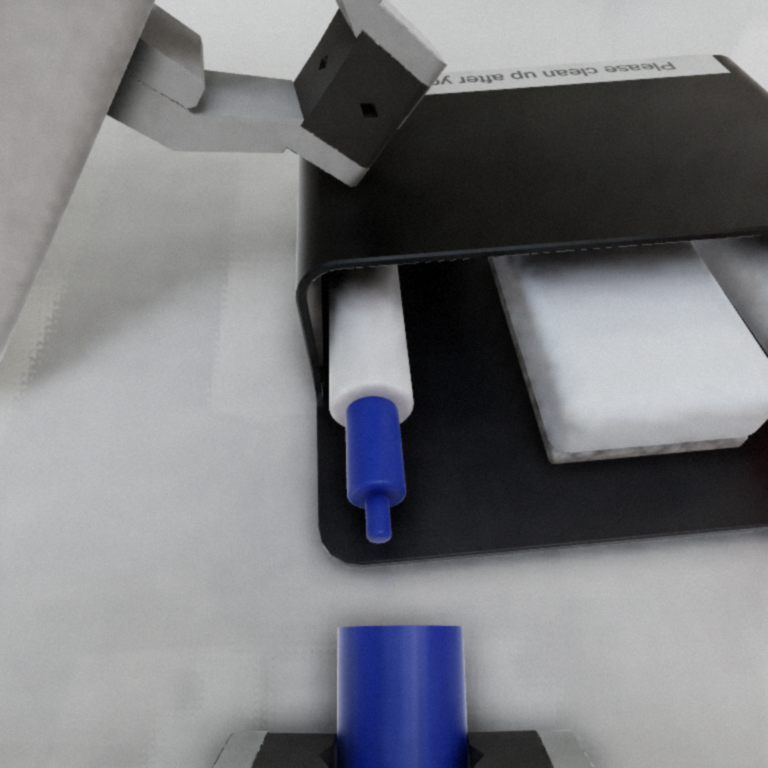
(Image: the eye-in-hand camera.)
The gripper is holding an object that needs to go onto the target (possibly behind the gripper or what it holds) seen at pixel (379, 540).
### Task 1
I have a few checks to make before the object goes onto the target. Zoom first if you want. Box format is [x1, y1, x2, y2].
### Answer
[190, 418, 540, 768]
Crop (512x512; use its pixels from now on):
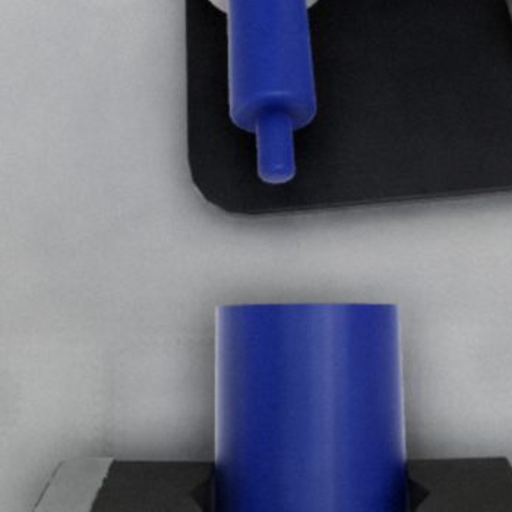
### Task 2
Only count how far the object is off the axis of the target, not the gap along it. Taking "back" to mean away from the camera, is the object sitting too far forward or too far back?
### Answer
too far forward
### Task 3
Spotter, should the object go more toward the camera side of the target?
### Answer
No
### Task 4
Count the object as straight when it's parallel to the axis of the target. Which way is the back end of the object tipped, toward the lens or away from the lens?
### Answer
Away from the lens
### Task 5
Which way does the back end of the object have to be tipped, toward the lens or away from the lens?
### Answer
Toward the lens
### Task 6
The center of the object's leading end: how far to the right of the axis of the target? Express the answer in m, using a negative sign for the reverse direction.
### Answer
0.0022
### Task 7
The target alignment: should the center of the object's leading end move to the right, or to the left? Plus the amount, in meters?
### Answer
0.0022 m left
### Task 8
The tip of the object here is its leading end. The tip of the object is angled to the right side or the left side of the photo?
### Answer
It is angled to the right side.
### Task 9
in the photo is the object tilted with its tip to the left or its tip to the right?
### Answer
right
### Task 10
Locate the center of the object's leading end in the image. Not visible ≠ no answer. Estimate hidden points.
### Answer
(307, 306)
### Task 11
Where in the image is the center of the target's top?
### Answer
(277, 178)
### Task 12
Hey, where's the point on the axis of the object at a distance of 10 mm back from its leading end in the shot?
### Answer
(309, 417)
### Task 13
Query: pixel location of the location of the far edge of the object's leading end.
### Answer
(308, 308)
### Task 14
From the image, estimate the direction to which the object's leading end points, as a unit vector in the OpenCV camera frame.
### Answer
[-0.01, -0.90, 0.43]
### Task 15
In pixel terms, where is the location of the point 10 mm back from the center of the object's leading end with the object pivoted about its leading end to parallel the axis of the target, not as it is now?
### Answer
(317, 416)
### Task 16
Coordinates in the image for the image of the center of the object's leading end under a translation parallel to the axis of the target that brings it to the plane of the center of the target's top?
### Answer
(294, 164)
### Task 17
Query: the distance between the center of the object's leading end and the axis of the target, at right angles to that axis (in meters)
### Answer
0.0043
